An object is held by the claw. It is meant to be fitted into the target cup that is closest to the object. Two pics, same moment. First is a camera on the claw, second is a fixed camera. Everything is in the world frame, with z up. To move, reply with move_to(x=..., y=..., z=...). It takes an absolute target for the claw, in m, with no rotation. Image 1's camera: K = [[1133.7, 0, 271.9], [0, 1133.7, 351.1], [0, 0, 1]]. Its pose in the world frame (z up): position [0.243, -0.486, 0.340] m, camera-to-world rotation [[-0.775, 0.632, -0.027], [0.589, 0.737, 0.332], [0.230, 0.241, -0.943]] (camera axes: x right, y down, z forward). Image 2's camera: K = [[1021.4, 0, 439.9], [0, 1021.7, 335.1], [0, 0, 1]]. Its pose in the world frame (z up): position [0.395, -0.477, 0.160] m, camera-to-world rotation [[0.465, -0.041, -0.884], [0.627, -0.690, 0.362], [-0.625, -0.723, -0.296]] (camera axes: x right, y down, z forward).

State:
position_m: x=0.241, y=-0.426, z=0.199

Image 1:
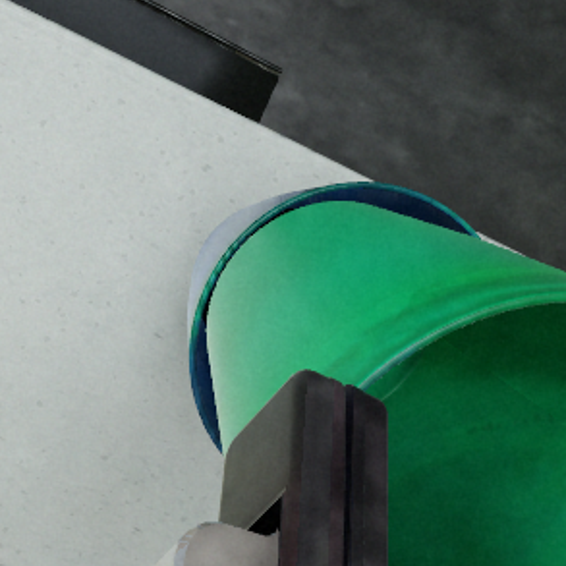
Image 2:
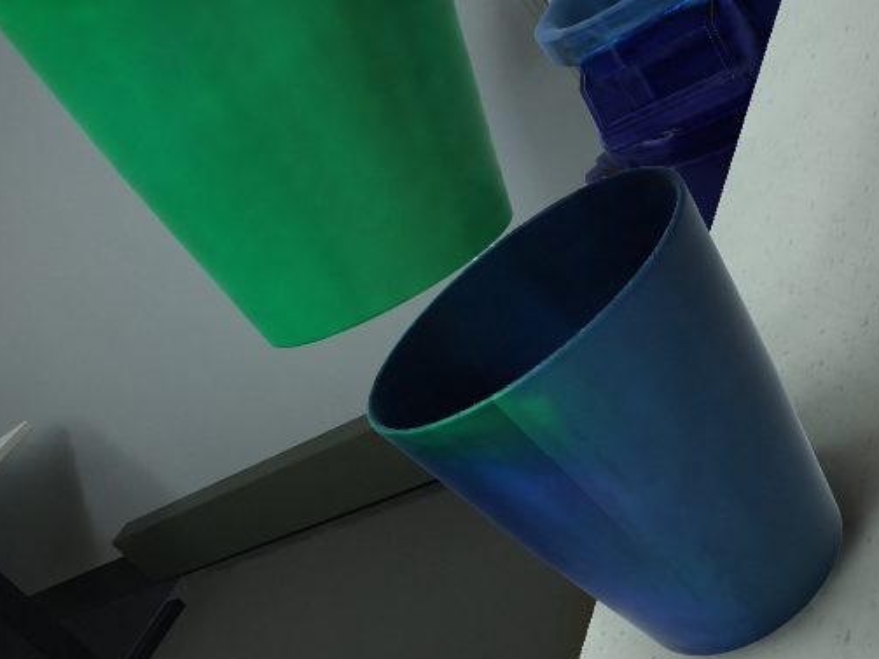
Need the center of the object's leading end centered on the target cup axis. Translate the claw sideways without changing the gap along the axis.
move_to(x=0.238, y=-0.407, z=0.199)
